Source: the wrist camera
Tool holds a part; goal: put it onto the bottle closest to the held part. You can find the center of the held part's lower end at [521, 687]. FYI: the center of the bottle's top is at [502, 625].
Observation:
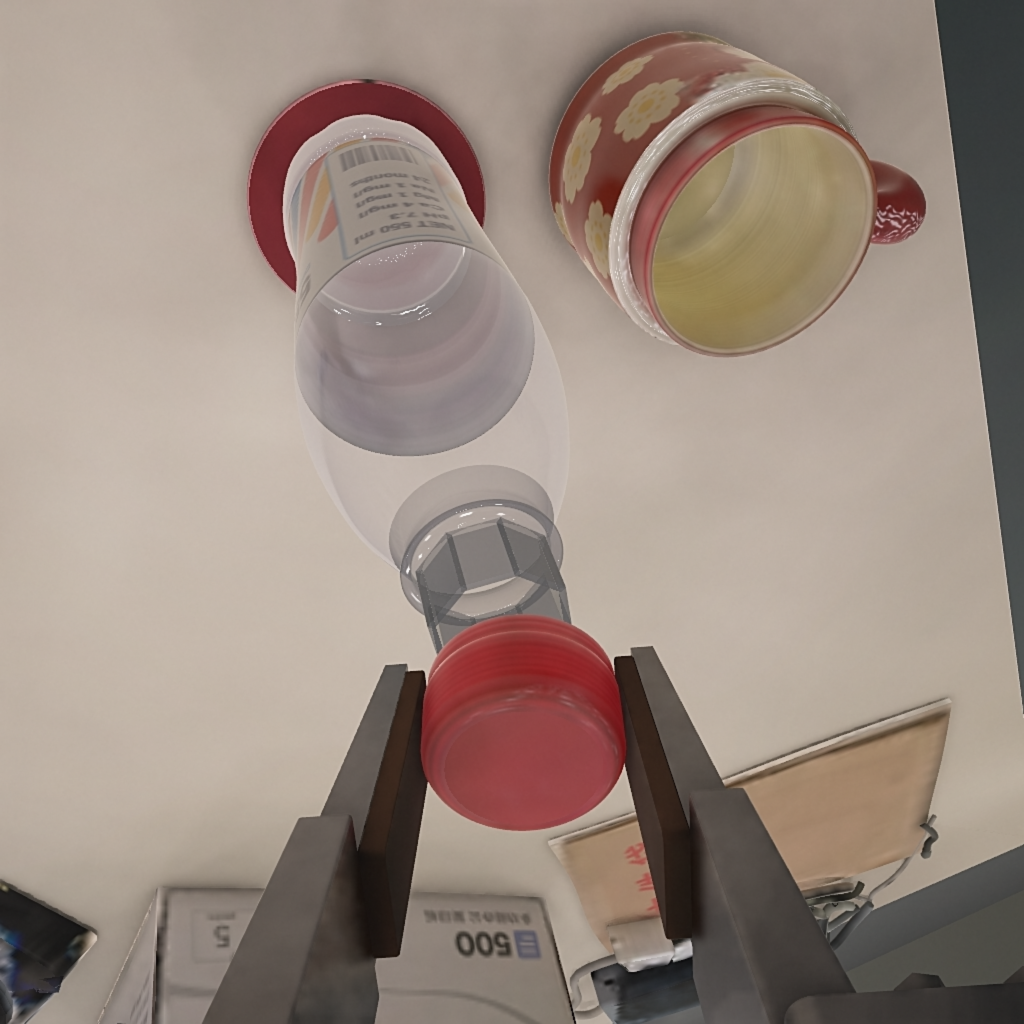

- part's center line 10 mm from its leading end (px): [523, 730]
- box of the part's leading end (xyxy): [427, 612, 614, 755]
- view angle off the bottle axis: 49°
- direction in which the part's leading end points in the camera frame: [-0.01, -0.49, 0.87]
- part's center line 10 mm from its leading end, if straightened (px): [536, 736]
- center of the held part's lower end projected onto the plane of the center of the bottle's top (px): [505, 635]

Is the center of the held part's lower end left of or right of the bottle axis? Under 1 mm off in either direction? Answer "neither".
neither

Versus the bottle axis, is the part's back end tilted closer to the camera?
yes

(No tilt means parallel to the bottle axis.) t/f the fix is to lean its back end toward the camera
false

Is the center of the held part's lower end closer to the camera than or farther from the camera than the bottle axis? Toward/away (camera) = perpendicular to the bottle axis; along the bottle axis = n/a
farther

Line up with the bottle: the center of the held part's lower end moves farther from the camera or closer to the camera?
closer
